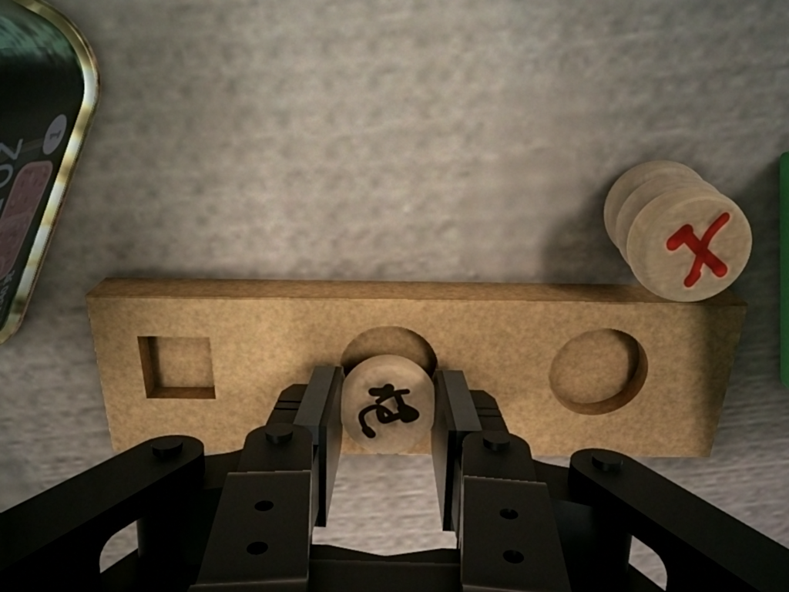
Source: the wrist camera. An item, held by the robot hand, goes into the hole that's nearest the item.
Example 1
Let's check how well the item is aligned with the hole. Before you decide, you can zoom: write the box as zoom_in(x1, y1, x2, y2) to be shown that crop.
zoom_in(230, 300, 450, 520)
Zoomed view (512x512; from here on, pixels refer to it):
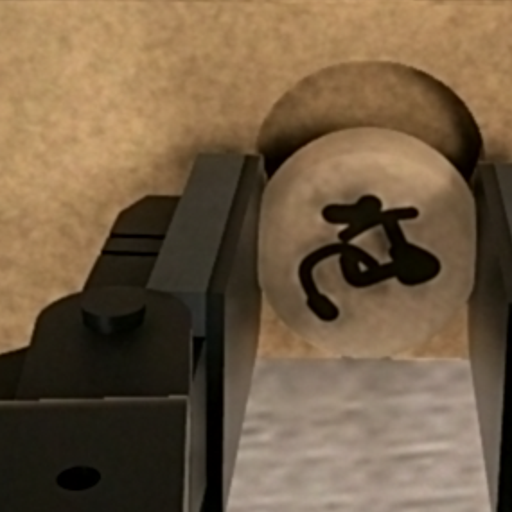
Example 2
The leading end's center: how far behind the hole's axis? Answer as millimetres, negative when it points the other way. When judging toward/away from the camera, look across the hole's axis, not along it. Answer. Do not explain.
6.6
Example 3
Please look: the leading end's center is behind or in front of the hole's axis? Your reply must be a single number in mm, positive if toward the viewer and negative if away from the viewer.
-6.6
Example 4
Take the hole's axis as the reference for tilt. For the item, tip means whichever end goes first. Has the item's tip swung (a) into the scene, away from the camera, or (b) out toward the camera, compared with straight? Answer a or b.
a
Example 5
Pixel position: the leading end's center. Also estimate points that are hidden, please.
[367, 223]
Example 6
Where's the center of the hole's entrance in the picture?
[369, 164]
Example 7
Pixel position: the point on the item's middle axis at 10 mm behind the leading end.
[366, 260]
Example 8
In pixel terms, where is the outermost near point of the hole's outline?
[369, 59]
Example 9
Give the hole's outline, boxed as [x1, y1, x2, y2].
[253, 59, 485, 263]
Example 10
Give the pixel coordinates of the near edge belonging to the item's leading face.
[367, 123]
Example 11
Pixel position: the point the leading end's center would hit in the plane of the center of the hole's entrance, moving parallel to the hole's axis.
[367, 215]
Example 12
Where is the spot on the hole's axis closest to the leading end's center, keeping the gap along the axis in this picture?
[369, 172]
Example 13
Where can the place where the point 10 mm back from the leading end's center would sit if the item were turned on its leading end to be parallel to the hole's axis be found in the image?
[367, 273]
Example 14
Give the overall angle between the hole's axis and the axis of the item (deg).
9 degrees
